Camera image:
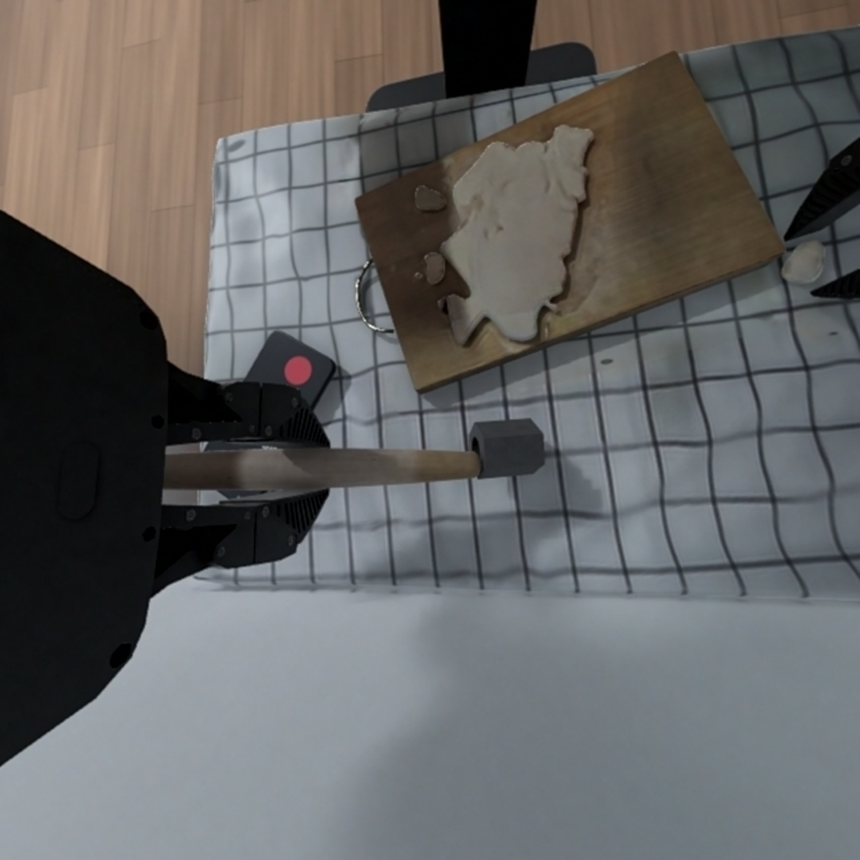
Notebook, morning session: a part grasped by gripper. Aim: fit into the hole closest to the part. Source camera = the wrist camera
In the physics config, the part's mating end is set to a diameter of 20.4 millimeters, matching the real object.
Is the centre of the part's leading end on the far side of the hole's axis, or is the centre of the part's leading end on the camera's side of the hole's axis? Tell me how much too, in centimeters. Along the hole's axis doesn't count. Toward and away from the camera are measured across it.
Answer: Unclear from this view: probably between 1.7 cm to the camera's side and 0.2 cm to the camera's side. A closer look or another angle would help.

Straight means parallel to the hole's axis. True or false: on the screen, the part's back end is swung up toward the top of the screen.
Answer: True

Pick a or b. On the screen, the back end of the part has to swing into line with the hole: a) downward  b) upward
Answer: a

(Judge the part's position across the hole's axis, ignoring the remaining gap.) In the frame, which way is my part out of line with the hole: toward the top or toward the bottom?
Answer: bottom

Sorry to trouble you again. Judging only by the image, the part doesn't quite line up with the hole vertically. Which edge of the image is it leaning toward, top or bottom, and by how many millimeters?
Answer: Bottom, 10 mm

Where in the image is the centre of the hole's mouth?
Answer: (475, 450)

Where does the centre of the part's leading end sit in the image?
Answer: (478, 464)

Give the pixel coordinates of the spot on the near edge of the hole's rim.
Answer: (480, 450)

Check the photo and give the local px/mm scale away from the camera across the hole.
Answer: 0.4

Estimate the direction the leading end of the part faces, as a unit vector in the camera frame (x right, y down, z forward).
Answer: [0.99, 0.00, 0.15]

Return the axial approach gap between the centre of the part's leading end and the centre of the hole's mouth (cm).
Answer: 0.1 cm

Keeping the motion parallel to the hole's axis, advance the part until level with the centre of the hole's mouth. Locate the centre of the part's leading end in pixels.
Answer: (479, 464)

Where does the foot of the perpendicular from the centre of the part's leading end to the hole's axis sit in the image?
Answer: (474, 451)
